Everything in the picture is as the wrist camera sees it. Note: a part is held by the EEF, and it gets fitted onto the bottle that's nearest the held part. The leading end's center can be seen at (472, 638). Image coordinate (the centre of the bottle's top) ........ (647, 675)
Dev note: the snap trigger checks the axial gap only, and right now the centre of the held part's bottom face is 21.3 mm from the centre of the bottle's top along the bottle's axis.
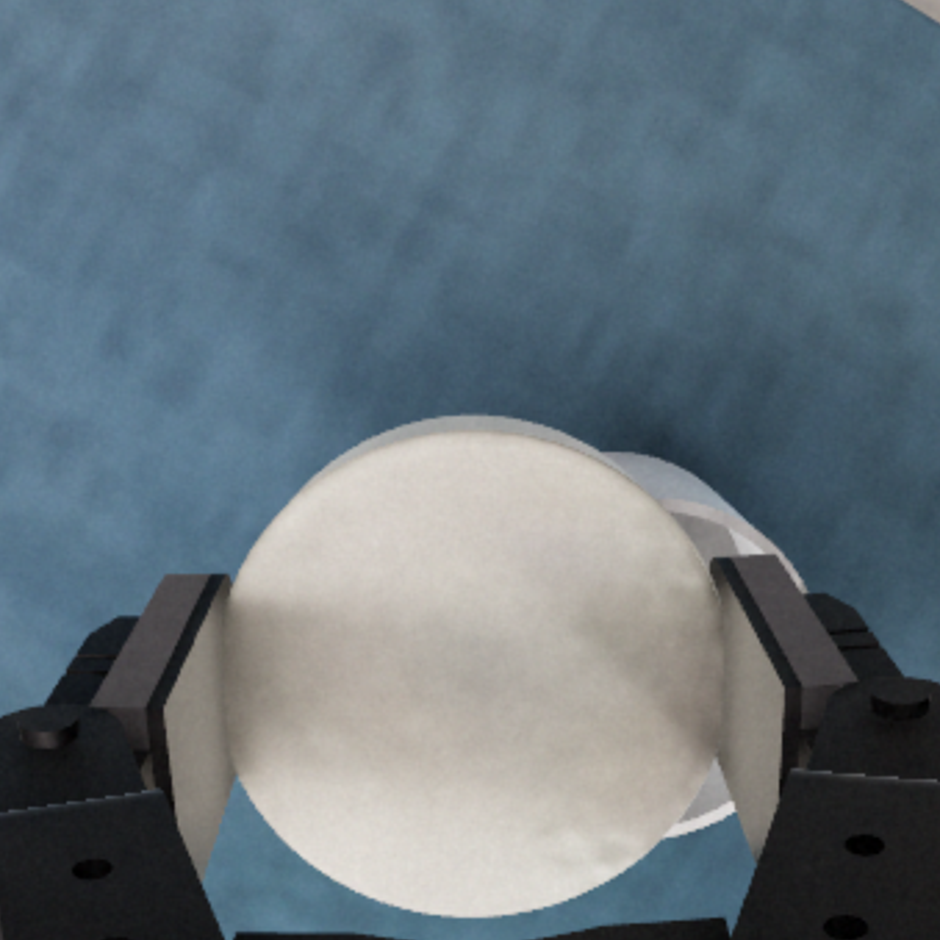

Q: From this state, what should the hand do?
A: Move the part 19 mm right and 18 mm farther from the camera. Then push it straight on.
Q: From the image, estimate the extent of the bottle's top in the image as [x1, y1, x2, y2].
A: [466, 498, 822, 839]
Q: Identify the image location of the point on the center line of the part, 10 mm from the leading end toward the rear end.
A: (473, 664)
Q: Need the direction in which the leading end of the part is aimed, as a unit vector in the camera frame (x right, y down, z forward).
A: [0.03, -0.03, 1.00]
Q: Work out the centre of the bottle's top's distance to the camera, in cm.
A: 19.2 cm
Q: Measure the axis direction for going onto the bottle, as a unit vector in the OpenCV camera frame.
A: [0.01, -0.01, 1.00]
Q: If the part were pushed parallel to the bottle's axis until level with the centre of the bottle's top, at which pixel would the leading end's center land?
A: (468, 597)
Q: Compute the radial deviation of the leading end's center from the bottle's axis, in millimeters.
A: 26
